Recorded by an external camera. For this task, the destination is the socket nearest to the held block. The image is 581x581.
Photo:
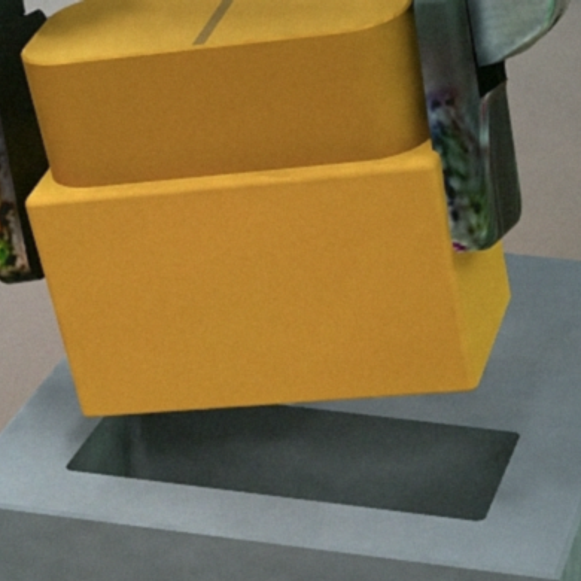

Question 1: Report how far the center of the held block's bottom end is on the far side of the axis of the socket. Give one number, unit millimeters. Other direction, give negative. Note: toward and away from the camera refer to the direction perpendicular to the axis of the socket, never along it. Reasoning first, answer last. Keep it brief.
Leading end at (298, 355), socket at (296, 450)
Gap along the axis ≈ 15.8 mm
Pushed straight in, it lands at (296, 449)
Its miss has a component of 1.3 px to the far side
Scale that way ≈ 2.64 px/mm
Offset = 1.3 / 2.64 = 0.5 mm
=> 0.5
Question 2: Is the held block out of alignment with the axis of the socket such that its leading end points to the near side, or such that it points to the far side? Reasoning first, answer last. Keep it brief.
If it were straight, the held block would be seen about 68° from end-on
It's seen about 64° from end-on
Its top leans 68 - 64 = 4° to the near side, so its leading end points to the far side
=> Far side
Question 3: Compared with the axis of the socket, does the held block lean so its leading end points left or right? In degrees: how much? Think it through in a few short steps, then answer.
Leading end at (298, 355)
50 mm back along its center line: (230, 54)
If it were straight, that would be at (306, 41)
The difference has a component of 75.0 px left
At about 6.81 px/mm, that's 75.0 / 6.81 = 11.0 mm
Its top leans asin(11.0 / 50) = 13° that way, so its leading end points right
=> Right, 13°
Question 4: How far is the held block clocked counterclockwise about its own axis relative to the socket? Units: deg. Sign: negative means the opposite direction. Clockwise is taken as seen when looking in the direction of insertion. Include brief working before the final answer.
Across its leading end, its midline runs from (110, 369) to (495, 340)
Matched to the socket, that would run from (109, 370) to (495, 340)
So it's rolled about 0°
=> 0
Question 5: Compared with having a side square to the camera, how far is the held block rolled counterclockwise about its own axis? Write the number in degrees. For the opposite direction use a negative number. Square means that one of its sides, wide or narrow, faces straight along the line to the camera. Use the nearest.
-19
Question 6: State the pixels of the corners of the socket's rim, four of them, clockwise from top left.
(126, 386), (521, 432), (483, 522), (63, 469)
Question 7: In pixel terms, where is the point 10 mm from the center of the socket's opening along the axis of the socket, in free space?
(297, 391)
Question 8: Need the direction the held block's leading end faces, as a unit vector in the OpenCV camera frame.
[0.21, 0.89, 0.42]
